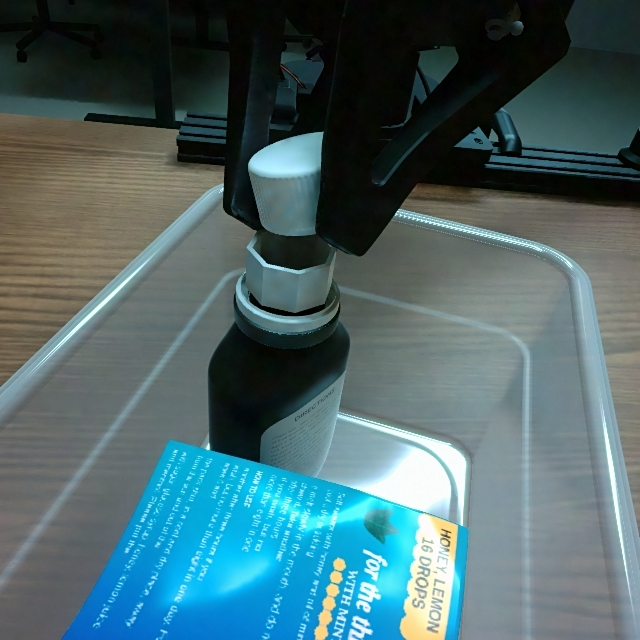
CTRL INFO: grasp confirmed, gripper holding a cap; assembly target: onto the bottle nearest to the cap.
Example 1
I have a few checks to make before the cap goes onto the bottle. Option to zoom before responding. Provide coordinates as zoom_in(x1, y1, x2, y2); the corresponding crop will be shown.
zoom_in(210, 110, 400, 300)
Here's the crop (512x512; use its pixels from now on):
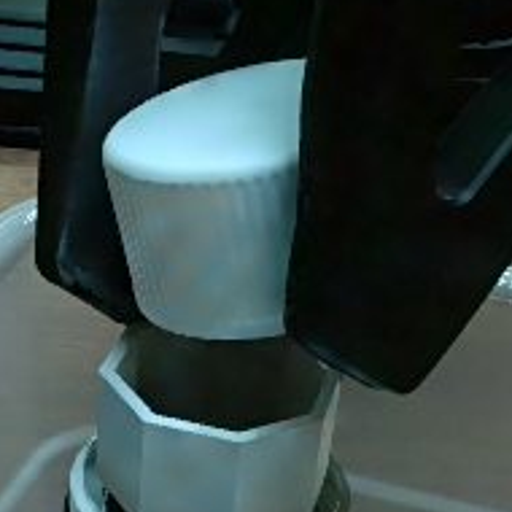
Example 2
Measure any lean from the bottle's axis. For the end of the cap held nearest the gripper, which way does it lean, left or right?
left
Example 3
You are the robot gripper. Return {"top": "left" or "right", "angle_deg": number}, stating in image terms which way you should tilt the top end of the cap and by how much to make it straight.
{"top": "right", "angle_deg": 17}
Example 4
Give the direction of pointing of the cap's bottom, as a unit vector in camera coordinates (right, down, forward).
[0.18, 0.80, 0.57]
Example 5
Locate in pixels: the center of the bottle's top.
(222, 370)
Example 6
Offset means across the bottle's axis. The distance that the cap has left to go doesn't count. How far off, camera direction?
5.2 mm too far from the camera.
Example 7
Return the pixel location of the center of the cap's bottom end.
(283, 267)
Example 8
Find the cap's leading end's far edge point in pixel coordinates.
(290, 208)
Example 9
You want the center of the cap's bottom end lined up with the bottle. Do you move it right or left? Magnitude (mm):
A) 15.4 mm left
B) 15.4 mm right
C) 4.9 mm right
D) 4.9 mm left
D
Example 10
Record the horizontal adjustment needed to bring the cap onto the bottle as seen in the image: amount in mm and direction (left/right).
4.9 mm left
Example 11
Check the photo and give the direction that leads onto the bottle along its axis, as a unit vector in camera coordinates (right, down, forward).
[-0.11, 0.76, 0.63]
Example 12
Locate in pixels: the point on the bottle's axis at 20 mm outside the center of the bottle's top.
(240, 183)
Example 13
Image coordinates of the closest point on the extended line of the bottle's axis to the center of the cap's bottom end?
(230, 287)
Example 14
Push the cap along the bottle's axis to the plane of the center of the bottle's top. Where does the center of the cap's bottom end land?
(274, 349)
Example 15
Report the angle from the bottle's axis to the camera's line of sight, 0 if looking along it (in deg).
58
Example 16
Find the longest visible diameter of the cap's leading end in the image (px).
302
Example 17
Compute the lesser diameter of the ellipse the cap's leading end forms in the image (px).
124
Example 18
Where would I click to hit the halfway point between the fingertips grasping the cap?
(206, 300)
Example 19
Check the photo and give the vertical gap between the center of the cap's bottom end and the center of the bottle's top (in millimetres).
9.3
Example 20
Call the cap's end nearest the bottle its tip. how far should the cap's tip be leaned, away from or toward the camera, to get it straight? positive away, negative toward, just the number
+4°
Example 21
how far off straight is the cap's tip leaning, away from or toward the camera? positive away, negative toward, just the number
-4°
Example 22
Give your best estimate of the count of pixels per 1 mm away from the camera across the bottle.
5.4
